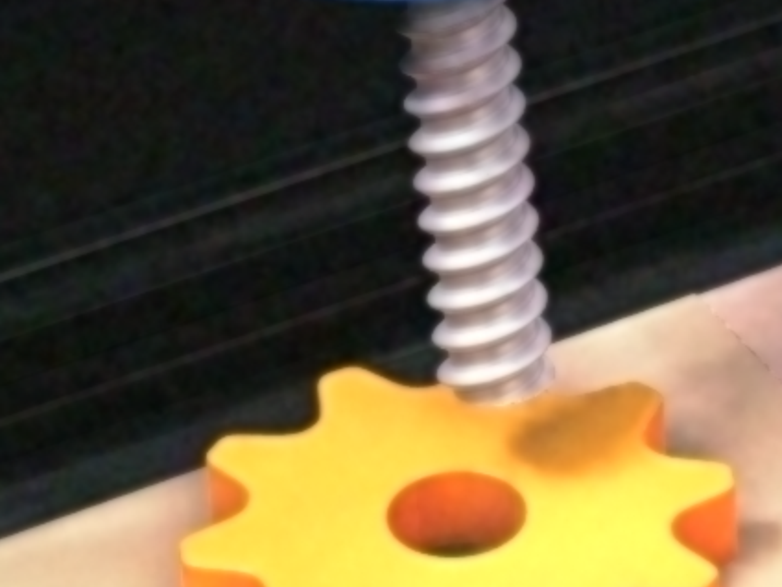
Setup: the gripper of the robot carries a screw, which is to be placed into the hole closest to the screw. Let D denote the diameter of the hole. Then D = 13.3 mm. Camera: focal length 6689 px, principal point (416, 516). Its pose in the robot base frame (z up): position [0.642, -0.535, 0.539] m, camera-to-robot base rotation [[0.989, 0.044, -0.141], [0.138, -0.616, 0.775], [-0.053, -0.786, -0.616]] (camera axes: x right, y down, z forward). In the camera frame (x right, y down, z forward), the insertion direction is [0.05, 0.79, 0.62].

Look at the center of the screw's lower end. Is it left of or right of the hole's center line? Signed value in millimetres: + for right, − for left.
5.0
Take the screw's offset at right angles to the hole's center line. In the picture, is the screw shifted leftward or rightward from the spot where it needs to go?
It's shifted rightward.
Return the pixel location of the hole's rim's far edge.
(454, 470)
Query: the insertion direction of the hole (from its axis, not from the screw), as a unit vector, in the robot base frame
[0.00, 0.00, -1.00]
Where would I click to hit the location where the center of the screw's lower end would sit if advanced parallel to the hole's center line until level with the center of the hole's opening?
(505, 462)
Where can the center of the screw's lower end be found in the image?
(501, 383)
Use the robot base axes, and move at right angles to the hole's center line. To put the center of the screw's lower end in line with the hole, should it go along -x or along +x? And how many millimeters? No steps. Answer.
-x, 3.7 mm
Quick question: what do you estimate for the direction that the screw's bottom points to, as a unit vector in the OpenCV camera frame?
[0.11, 0.89, 0.43]
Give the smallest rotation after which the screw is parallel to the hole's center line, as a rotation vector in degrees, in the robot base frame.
[12, 5, 0]
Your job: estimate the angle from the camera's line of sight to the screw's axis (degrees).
65.4°
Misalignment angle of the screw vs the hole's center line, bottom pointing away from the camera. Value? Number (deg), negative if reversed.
-12.3
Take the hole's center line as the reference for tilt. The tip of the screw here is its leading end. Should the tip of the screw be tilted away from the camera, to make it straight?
Yes
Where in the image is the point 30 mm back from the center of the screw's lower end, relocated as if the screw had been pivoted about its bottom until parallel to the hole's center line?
(486, 125)
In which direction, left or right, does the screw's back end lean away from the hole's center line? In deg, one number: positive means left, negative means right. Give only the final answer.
3.1
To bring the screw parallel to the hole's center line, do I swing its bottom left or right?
left
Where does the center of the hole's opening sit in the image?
(456, 512)
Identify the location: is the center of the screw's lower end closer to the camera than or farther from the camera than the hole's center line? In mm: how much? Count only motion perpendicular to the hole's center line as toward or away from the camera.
farther, 7.5 mm
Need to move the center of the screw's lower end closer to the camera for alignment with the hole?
yes
